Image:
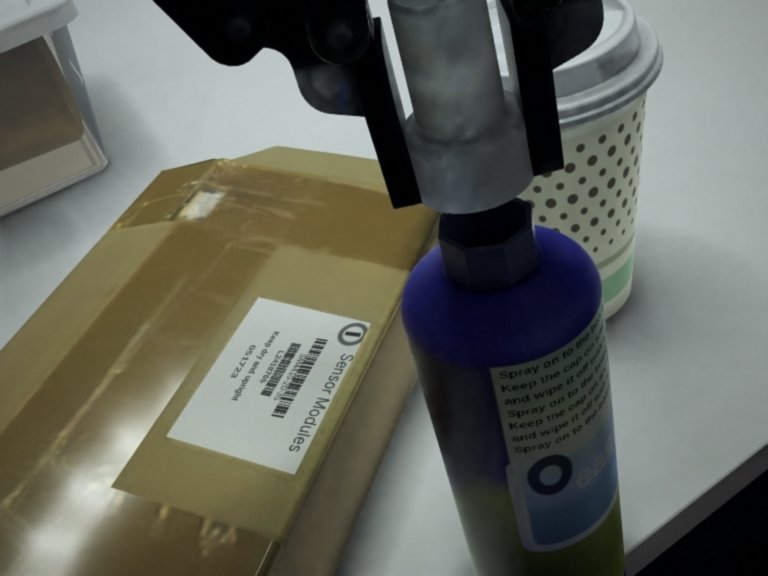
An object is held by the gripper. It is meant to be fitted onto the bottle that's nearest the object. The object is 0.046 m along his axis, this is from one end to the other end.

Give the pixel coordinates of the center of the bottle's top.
(484, 220)
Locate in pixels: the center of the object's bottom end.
(474, 175)
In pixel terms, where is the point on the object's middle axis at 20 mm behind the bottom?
(457, 100)
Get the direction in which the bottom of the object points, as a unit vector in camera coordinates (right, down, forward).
[0.24, 0.73, 0.64]
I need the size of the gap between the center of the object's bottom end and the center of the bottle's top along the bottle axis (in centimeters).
1.12
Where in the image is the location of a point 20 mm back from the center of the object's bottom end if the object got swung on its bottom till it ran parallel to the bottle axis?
(459, 98)
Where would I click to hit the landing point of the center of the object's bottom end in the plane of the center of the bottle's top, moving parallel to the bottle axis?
(481, 214)
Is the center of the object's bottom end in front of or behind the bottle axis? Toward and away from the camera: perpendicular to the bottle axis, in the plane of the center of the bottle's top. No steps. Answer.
Behind
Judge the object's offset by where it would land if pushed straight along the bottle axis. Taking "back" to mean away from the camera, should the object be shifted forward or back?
forward
